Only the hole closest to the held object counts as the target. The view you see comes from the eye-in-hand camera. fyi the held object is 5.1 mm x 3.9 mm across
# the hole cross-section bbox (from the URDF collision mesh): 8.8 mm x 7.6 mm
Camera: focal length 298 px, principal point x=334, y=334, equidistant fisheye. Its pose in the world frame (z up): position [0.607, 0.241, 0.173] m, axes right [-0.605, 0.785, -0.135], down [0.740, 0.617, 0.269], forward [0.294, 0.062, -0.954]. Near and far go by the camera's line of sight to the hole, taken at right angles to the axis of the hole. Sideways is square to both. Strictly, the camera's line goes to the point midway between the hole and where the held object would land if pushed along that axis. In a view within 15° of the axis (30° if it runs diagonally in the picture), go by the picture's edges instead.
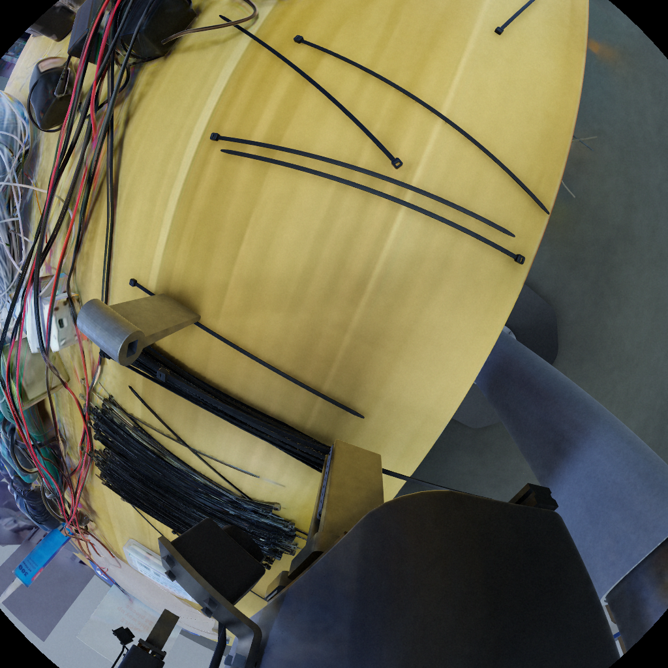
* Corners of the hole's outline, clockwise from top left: x=128, y=343, x=138, y=339, x=135, y=353, x=126, y=358
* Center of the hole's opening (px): x=132, y=348
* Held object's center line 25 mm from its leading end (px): x=199, y=394
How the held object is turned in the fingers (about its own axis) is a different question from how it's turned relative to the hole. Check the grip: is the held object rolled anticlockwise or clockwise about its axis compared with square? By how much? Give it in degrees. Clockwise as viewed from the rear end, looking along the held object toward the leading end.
Hard to tell from this view: somewhere between 9 deg clockwise and 37 deg anticlockwise. I'd look again from closer, or from another side.
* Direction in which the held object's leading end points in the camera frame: [-0.92, -0.40, -0.03]
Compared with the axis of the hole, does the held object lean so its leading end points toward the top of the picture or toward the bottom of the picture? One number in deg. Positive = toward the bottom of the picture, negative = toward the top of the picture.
5
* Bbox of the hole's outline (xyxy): [126, 339, 138, 358]
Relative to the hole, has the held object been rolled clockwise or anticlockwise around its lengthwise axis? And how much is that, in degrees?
Unclear from this view: probably between 20 deg clockwise and 25 deg anticlockwise. I'd look again from closer, or from another side.
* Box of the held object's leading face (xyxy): [156, 366, 161, 378]
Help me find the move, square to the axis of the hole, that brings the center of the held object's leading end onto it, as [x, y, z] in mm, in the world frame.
[-4.7, -0.9, 2.8]
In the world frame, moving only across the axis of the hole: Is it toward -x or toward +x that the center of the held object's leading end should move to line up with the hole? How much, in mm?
-x, 5 mm
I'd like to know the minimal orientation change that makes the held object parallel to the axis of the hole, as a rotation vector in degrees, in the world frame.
[3, 0, -4]
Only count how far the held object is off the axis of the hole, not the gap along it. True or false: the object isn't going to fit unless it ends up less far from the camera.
True
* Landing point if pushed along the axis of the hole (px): x=134, y=354
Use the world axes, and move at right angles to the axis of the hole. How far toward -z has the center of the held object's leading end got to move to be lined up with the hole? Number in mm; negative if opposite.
-3
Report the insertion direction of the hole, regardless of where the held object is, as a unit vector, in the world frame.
[0.18, -0.98, 0.00]
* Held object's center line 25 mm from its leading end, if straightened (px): x=198, y=398
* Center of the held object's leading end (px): x=158, y=372
